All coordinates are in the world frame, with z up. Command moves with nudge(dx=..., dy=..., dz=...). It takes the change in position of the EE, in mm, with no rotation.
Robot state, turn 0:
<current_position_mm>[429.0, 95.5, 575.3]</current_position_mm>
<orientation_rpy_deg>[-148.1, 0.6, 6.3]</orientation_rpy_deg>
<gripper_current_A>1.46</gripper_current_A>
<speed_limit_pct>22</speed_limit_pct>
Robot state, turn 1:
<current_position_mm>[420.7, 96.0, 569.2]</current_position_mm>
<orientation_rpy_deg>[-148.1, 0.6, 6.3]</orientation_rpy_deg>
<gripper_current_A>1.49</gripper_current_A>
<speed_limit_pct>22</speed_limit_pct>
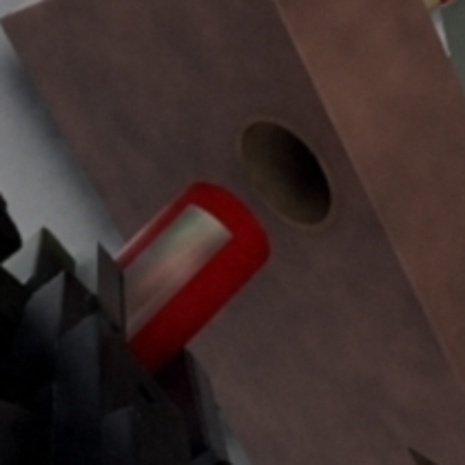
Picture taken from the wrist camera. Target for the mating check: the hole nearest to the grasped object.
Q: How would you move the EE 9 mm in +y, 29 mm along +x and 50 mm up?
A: nudge(dx=29.0, dy=9.0, dz=50.0)
